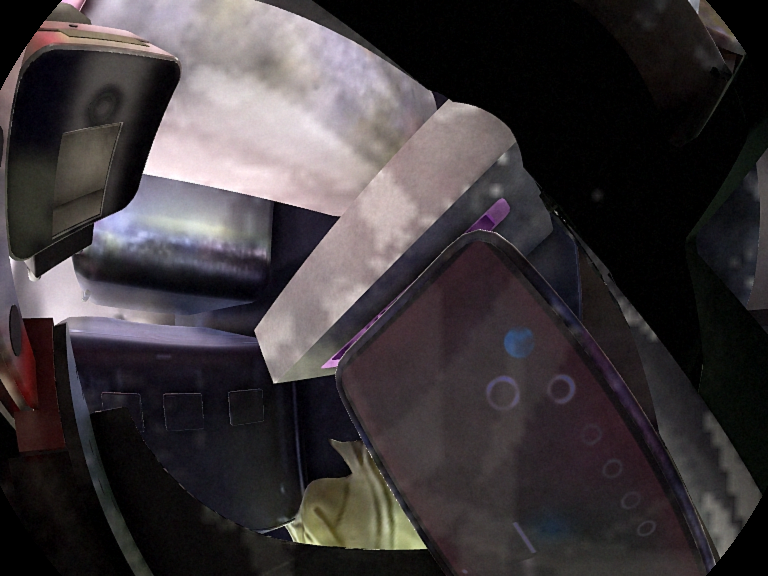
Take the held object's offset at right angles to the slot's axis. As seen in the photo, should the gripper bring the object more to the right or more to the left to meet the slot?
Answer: It should bring it more to the right.
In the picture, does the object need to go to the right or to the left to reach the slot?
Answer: It needs to go to the right.
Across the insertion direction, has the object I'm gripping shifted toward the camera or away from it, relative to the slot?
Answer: It has shifted toward the camera.
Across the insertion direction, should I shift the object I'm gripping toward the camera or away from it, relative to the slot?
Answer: I should shift it away from the camera.
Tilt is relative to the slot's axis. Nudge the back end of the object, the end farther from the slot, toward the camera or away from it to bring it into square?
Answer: Away from it
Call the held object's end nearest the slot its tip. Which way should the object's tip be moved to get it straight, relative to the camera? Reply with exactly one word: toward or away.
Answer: toward
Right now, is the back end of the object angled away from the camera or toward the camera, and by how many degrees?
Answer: Toward the camera, 3.6 degrees
